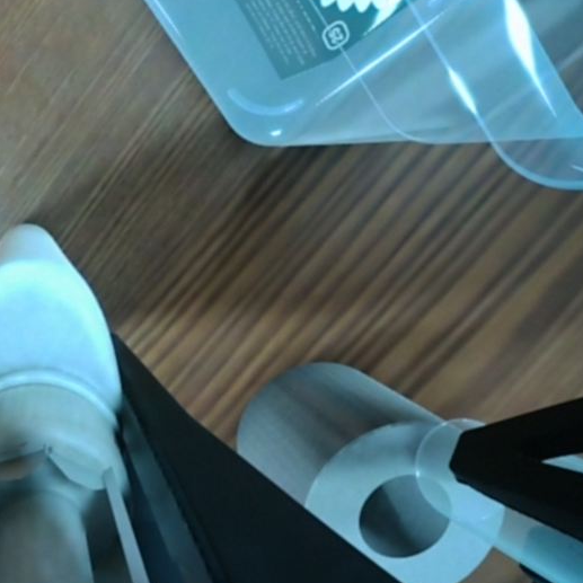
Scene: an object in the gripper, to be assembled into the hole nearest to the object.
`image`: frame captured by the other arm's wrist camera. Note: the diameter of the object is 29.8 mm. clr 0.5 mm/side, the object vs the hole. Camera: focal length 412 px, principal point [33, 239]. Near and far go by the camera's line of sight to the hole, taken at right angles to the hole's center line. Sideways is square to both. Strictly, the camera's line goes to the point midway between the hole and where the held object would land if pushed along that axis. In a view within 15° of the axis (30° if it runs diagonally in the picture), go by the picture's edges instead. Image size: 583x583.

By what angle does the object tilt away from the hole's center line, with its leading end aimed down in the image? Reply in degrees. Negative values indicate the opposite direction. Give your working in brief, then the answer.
Leading end at [464, 469]
10 mm back along its center line: [502, 487]
If it were straight, that would be at [503, 494]
The difference has a component of 5.4 px up in the image
At about 3.73 px/mm, that's 5.4 / 3.73 = 1.4 mm
Its back end leans asin(1.4 / 10) = 8° that way, so its leading end points down in the image
Final answer: 8

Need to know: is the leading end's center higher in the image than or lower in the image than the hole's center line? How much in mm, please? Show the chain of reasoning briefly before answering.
Leading end at [464, 469], hole at [405, 517]
Gap along the axis ≈ 8.6 mm
Pushed straight in, it lands at [436, 450]
Its miss has a component of 72.2 px up in the image
Scale that way ≈ 3.13 px/mm
Offset = 72.2 / 3.13 = 23.1 mm
Final answer: higher, 23.1 mm

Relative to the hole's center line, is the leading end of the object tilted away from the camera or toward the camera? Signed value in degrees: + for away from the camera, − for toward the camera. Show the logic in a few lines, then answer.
Leading end at [464, 469]
10 mm back along its center line: [502, 487]
If it were straight, that would be at [503, 494]
The difference has a component of 4.5 px toward the camera
At about 3.15 px/mm, that's 4.5 / 3.15 = 1.4 mm
Its back end leans asin(1.4 / 10) = 8° that way, so its leading end points away from the camera
Final answer: 8

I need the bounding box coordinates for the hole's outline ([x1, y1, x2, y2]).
[358, 474, 451, 558]

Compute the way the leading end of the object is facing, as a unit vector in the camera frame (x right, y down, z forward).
[0.01, 0.06, 1.00]

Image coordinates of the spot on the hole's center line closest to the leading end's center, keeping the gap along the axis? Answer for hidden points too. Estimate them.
[430, 539]

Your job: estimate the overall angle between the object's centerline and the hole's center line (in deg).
12°
